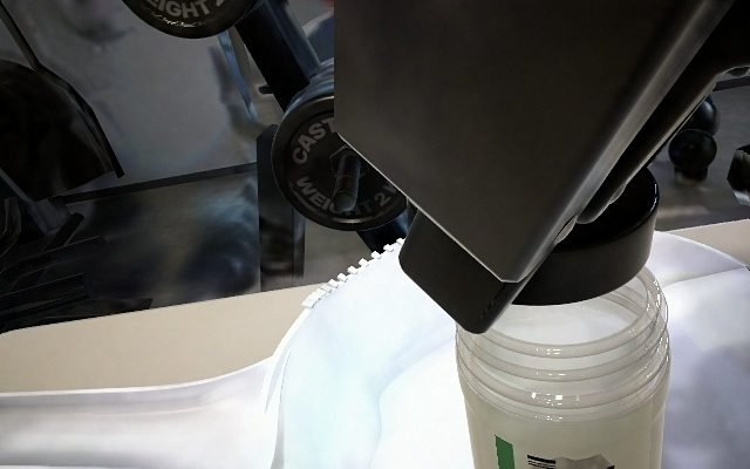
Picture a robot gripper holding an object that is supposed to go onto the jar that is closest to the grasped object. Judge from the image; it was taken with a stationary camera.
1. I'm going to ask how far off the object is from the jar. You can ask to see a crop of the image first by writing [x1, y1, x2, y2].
[310, 29, 750, 469]
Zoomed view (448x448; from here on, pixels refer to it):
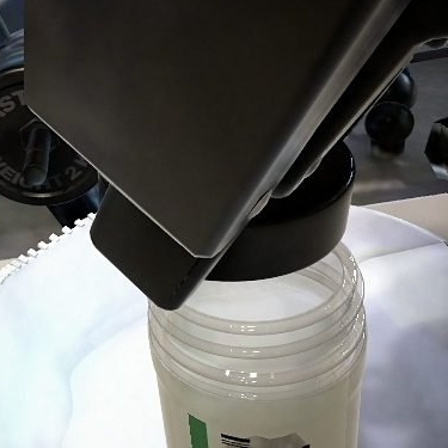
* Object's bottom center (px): (218, 206)
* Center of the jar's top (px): (249, 262)
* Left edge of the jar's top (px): (149, 264)
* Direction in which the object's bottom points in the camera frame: [0.09, 0.84, 0.54]
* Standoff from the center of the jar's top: 13 mm
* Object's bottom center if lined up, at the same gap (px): (247, 209)
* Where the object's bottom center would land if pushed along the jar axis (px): (221, 257)
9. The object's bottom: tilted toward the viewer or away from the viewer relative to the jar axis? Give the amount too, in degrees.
Away, 2°
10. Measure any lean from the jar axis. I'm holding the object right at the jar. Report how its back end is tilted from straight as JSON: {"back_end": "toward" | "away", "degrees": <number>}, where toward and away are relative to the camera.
{"back_end": "toward", "degrees": 2}
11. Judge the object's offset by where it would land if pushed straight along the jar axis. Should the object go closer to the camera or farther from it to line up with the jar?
Closer
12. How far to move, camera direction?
2 mm toward the camera.
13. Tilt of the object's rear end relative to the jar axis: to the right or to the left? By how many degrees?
Right, 5°
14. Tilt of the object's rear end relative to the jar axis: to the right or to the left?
Right
